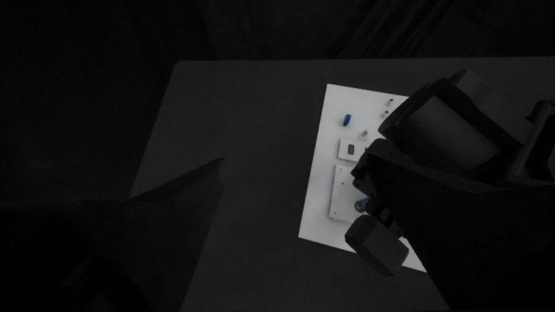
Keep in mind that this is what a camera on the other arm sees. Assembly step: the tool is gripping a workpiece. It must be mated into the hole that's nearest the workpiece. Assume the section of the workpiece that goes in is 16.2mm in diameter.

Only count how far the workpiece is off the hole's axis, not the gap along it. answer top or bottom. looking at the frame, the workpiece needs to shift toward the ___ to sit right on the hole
bottom
